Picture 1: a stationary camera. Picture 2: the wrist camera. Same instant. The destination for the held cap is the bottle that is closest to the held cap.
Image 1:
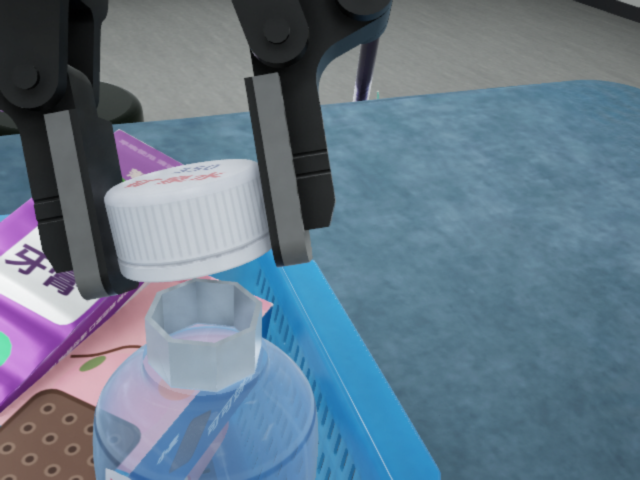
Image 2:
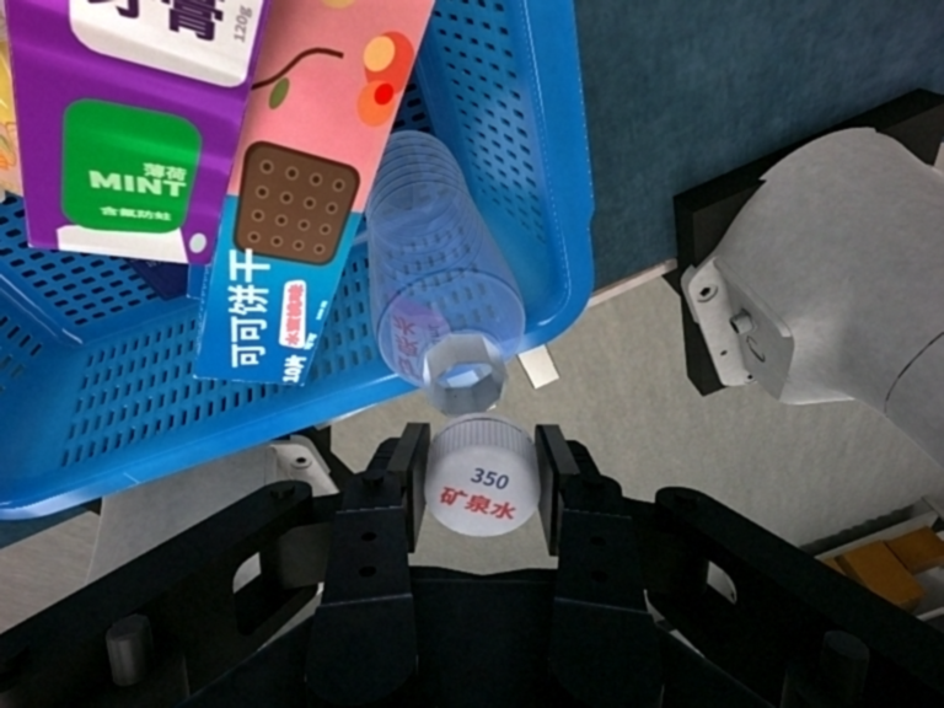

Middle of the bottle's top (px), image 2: (468, 390)
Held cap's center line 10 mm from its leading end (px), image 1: (189, 208)
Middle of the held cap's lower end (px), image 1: (199, 254)
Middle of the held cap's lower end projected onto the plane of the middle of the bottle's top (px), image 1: (201, 332)
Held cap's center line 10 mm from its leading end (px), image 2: (482, 479)
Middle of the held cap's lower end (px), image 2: (482, 457)
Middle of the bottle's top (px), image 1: (205, 310)
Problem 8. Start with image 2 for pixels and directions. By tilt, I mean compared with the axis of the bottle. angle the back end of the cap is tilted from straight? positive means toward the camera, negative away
+17°
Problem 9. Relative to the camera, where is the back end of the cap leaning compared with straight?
Toward the camera
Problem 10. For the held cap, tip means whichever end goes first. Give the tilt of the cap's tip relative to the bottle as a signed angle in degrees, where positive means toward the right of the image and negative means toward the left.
+9°
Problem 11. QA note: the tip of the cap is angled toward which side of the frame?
Right
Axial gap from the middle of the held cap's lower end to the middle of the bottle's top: 20.7 mm
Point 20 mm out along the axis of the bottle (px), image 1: (203, 236)
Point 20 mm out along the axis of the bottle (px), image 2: (482, 437)
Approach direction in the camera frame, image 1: [-0.06, 0.86, 0.51]
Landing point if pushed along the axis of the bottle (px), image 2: (468, 407)
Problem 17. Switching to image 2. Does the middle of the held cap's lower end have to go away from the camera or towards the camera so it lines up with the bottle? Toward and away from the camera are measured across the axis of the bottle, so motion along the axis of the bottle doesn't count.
Towards
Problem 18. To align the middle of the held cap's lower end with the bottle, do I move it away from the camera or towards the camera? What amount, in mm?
8.3 mm towards
